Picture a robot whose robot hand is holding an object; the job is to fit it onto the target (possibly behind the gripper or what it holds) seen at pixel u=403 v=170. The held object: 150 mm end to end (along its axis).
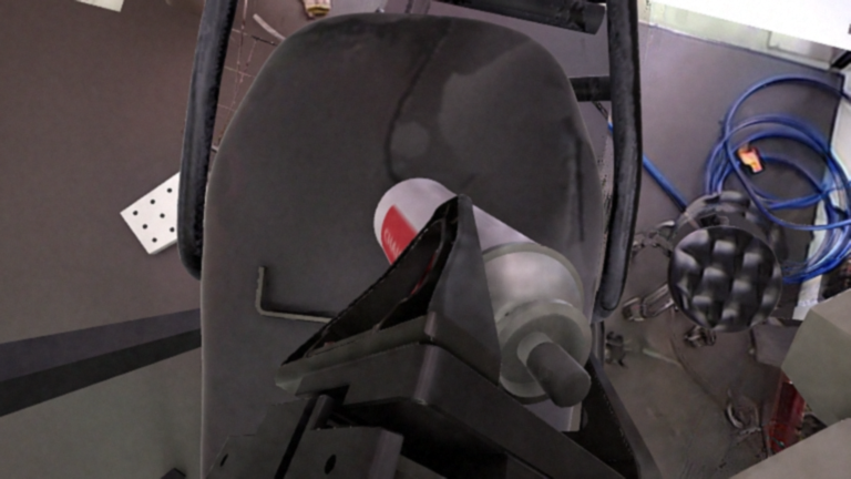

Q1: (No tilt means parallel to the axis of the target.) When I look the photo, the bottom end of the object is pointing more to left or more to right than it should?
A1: left

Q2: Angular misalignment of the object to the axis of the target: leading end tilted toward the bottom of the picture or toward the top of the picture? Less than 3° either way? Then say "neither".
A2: up

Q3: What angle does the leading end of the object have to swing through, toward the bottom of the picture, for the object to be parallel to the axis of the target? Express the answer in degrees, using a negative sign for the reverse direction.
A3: +22

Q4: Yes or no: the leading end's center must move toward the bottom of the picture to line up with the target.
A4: no

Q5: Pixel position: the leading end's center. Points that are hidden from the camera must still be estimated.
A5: (416, 221)

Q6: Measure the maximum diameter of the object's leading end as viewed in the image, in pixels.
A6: 87

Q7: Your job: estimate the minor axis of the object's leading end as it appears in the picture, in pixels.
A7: 80

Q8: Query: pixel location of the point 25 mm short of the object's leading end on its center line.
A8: (428, 233)

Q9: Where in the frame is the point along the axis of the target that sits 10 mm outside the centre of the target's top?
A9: (402, 166)

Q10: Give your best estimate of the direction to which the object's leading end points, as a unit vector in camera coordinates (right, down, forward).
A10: [-0.27, -0.31, 0.91]

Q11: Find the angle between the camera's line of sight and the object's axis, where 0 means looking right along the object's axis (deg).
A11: 21

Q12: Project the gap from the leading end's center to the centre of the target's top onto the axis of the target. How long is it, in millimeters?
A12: Hard to tell when looking along the axis: about 8 to 34 mm. A look from the side would settle it.

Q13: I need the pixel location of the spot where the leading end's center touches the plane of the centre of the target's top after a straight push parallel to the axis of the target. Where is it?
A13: (417, 224)
